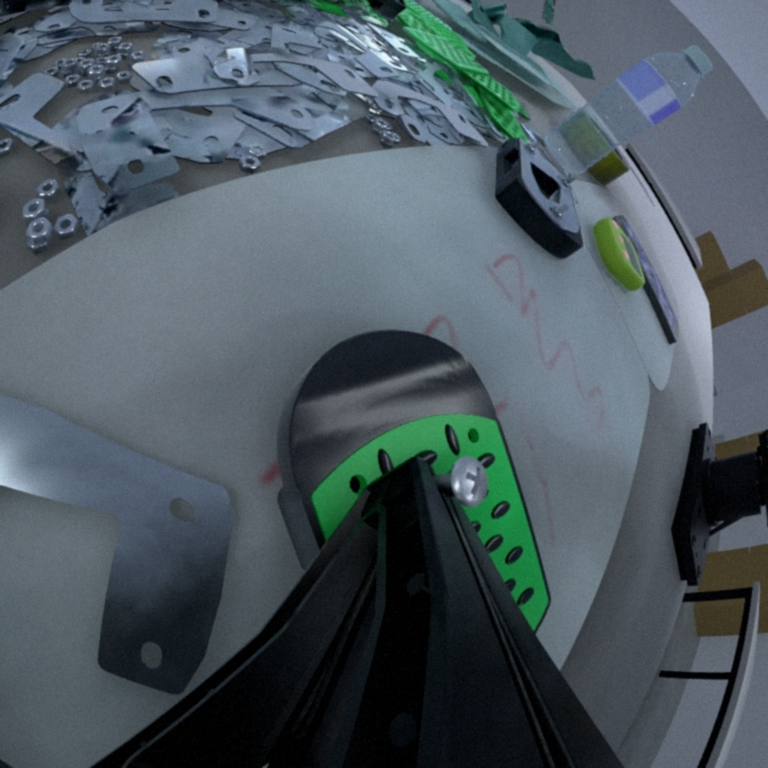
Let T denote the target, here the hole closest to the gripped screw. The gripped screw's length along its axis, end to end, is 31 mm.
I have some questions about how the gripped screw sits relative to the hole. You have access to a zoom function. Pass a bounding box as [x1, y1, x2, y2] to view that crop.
[340, 420, 510, 590]
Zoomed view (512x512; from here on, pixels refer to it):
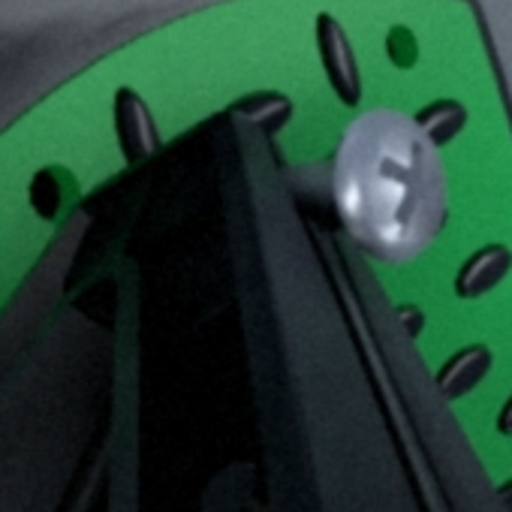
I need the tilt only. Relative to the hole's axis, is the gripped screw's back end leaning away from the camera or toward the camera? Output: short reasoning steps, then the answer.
If it were straight, the gripped screw would be seen about 29° from end-on
It's seen about 32° from end-on
Its back end leans 32 - 29 = 3° away from the camera, so its leading end points toward the camera
Answer: Away
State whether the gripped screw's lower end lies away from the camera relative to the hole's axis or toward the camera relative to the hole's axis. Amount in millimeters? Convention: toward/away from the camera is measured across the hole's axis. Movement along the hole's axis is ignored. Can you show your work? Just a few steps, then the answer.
Leading end at (76, 227), hole at (55, 193)
Gap along the axis ≈ 2.1 mm
Pushed straight in, it lands at (62, 228)
Its miss has a component of 3.1 px away from the camera
Scale that way ≈ 12.25 px/mm
Offset = 3.1 / 12.25 = 0.3 mm
Answer: Away, 0.3 mm
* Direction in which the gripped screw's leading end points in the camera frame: [-0.57, 0.30, 0.76]
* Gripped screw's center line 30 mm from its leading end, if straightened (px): (374, 198)
